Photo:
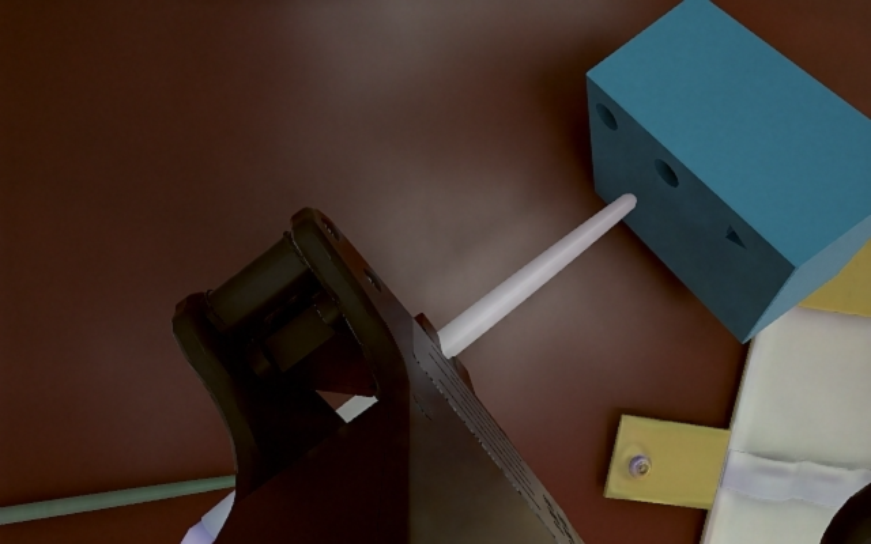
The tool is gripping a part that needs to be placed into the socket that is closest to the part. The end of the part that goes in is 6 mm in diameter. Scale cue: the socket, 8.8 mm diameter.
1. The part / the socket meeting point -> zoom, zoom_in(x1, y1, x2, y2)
zoom_in(490, 100, 710, 320)
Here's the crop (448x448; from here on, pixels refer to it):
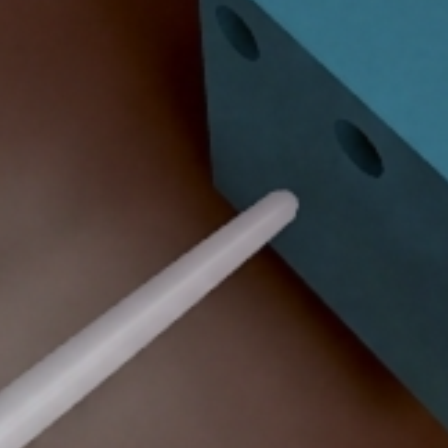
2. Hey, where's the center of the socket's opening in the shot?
[358, 148]
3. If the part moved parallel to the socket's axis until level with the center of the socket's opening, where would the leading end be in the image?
[339, 162]
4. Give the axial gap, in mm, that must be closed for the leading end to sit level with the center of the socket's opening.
7.8 mm
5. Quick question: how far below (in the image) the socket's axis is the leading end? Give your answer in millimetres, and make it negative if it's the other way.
0.0
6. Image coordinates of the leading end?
[291, 198]
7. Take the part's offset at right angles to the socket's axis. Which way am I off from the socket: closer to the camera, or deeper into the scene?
Deeper into the scene.
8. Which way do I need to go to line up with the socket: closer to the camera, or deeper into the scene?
Closer to the camera.
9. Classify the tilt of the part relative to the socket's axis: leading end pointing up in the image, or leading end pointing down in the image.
up
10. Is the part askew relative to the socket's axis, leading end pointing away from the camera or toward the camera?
away
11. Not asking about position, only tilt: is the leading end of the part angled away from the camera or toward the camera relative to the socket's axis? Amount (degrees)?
5° away
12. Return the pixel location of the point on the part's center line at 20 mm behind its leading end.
[173, 291]
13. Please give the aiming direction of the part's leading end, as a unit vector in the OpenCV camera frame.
[0.79, -0.61, 0.08]
